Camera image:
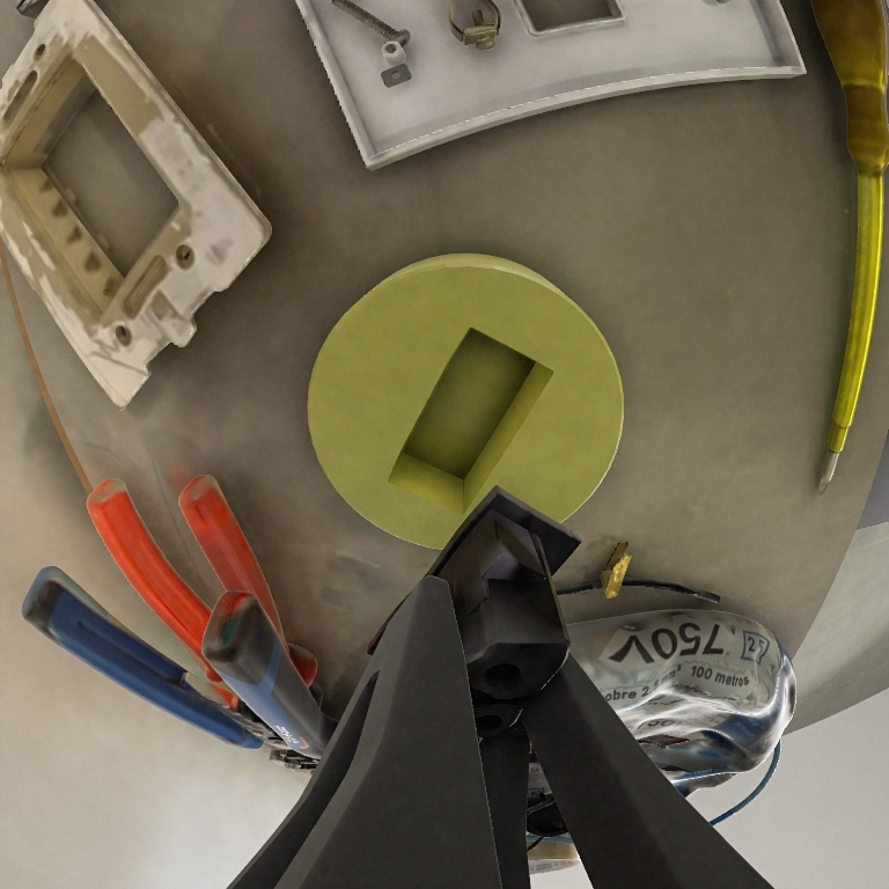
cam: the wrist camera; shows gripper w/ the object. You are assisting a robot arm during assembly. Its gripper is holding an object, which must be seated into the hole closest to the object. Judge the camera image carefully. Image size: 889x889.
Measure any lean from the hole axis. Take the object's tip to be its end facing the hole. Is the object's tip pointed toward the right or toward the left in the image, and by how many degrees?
Toward the left, 6°
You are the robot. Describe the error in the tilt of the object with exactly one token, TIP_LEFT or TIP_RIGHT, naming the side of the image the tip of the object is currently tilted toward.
TIP_LEFT
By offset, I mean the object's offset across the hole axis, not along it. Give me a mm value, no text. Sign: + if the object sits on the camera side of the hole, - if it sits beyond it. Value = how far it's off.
-13.5
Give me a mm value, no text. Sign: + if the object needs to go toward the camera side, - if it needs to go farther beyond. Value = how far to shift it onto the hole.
13.5
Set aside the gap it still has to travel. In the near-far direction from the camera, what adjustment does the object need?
Move it nearer the camera.
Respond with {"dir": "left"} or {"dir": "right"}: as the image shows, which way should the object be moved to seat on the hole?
{"dir": "left"}
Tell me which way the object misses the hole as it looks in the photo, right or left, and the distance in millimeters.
Right, 0.7 millimeters
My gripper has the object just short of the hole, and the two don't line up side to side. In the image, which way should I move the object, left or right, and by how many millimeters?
Left, 0.7 mm
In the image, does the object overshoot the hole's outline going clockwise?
Yes.
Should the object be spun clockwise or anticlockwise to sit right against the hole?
anticlockwise
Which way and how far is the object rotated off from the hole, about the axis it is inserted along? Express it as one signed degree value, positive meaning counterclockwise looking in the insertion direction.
-7°
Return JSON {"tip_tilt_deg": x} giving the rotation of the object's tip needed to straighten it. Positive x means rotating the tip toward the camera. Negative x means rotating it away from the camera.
{"tip_tilt_deg": 8}
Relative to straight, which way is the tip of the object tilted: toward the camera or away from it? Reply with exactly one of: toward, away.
away
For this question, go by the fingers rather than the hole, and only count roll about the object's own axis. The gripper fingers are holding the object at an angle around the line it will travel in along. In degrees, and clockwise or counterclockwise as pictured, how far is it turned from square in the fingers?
7 degrees, clockwise
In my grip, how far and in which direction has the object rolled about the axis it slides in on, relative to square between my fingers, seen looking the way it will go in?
7° clockwise
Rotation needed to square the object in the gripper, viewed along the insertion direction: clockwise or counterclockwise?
Counterclockwise
